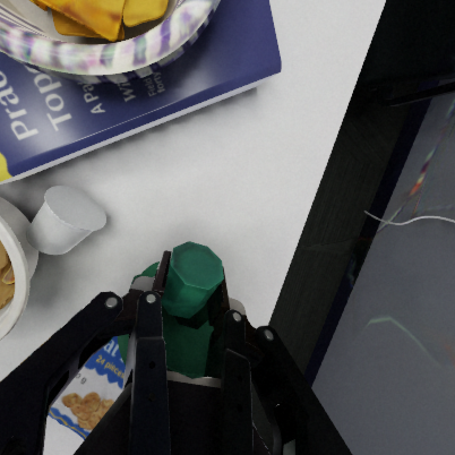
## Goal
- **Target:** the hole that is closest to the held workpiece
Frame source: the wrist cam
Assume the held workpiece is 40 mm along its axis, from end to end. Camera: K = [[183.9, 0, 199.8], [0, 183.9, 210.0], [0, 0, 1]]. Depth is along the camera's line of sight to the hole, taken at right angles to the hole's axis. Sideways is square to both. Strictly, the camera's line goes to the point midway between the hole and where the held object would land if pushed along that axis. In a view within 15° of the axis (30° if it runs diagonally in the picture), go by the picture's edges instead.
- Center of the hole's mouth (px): (189, 303)
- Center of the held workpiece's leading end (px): (181, 293)
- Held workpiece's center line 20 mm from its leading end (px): (189, 278)
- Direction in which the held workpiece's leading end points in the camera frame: [-0.34, 0.78, 0.53]
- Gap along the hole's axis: 10.4 mm
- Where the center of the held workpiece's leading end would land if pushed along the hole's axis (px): (176, 300)
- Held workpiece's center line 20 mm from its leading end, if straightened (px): (192, 277)
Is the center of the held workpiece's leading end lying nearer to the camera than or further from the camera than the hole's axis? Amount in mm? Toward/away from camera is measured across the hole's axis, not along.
6.6 mm nearer
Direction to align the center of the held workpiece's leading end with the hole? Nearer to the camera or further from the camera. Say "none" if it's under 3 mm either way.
Further
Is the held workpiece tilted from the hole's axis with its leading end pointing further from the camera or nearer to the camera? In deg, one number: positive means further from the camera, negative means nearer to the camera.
8
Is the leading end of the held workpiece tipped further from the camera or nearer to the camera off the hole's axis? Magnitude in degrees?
8 degrees further
